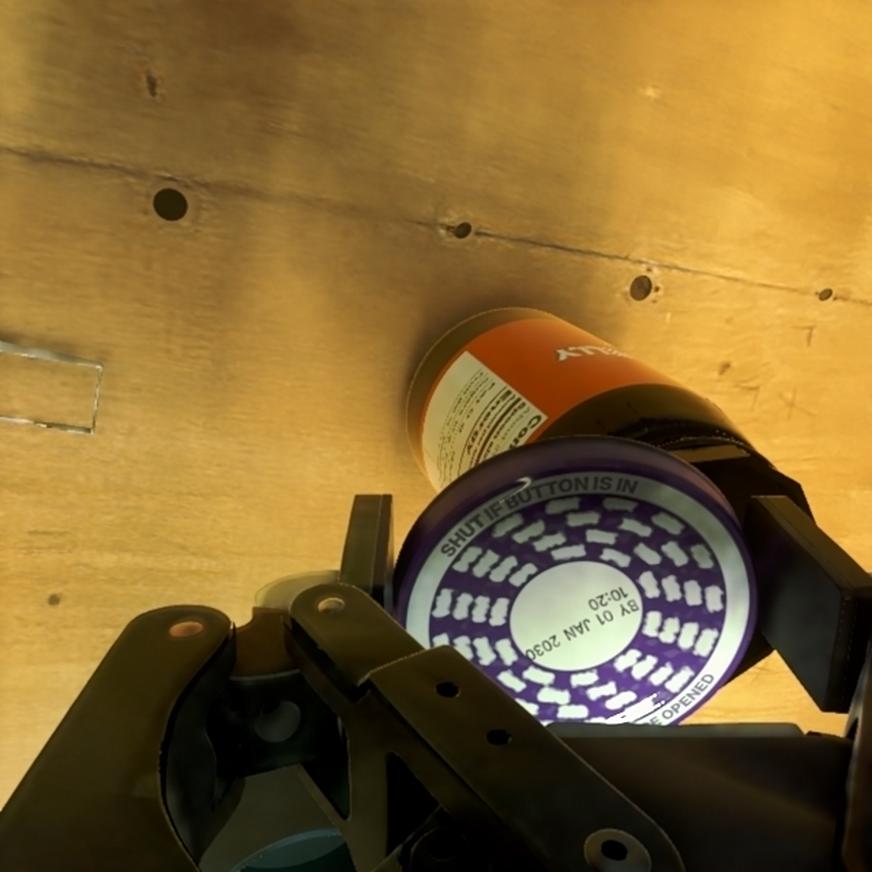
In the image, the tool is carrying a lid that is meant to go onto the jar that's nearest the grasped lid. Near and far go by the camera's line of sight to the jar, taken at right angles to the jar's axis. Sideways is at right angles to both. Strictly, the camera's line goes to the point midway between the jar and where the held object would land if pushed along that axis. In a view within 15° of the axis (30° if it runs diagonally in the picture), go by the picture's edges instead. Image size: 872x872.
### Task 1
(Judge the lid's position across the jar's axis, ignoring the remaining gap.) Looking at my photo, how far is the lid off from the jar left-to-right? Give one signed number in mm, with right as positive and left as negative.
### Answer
-20.5 mm

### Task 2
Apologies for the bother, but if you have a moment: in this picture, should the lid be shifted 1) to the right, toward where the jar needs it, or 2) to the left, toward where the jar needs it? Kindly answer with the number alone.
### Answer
1

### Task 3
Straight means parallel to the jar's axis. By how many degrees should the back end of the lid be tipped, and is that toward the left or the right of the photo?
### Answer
13°, toward the right.

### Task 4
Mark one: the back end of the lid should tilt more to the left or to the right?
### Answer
right

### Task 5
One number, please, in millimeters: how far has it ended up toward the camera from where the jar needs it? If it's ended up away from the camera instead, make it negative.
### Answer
+34.5 mm

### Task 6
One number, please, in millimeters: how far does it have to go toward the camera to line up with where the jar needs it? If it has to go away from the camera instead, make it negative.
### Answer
-34.5 mm
